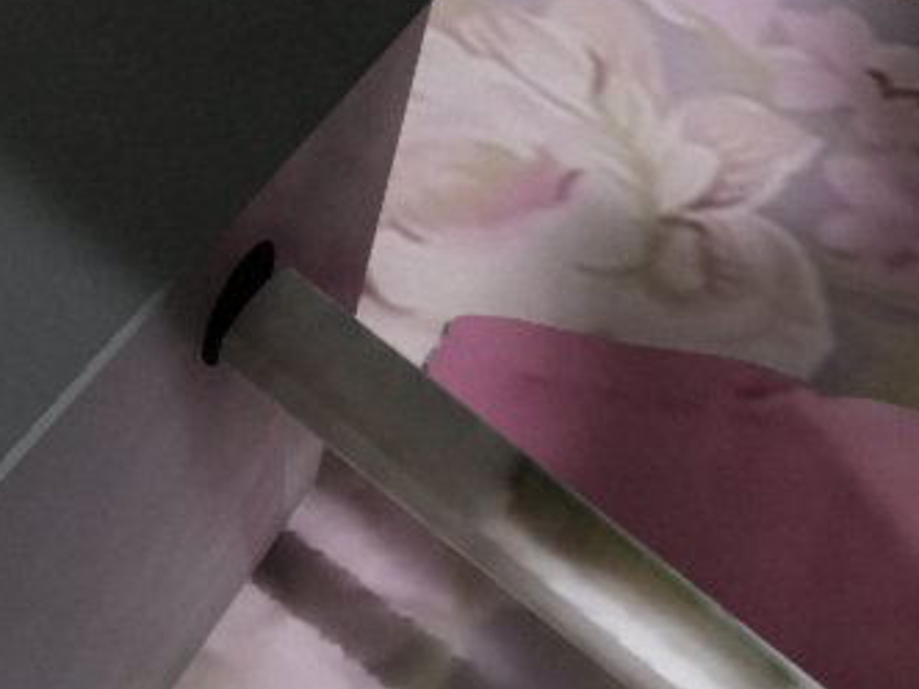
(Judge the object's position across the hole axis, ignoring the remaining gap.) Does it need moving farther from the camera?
Yes.
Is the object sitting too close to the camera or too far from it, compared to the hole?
Too close
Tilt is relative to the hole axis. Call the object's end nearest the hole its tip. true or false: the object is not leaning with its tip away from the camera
true
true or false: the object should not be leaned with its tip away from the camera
false
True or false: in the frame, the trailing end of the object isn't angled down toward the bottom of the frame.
False
